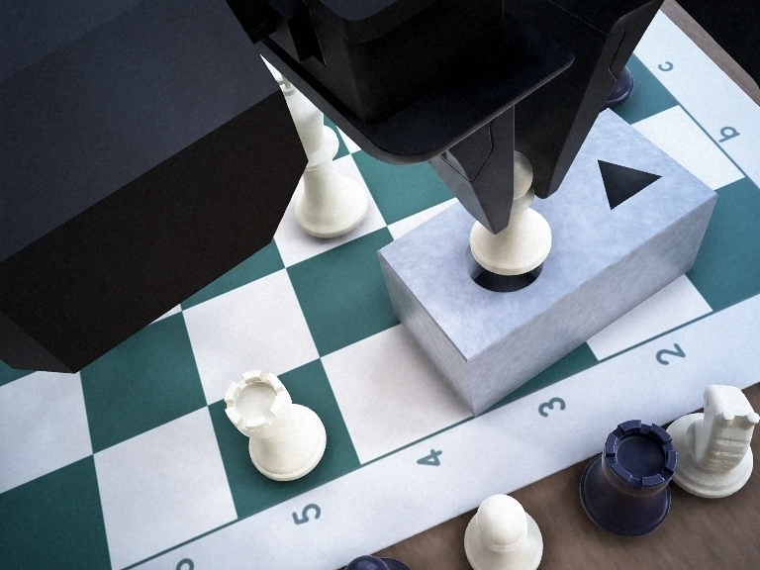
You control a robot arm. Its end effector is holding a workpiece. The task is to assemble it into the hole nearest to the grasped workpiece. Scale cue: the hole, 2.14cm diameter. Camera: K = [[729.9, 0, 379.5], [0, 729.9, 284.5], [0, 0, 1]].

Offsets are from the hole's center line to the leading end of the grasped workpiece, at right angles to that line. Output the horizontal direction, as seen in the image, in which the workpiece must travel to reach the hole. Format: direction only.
left
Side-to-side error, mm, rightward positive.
1.8 mm
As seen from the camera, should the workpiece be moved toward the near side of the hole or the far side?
far
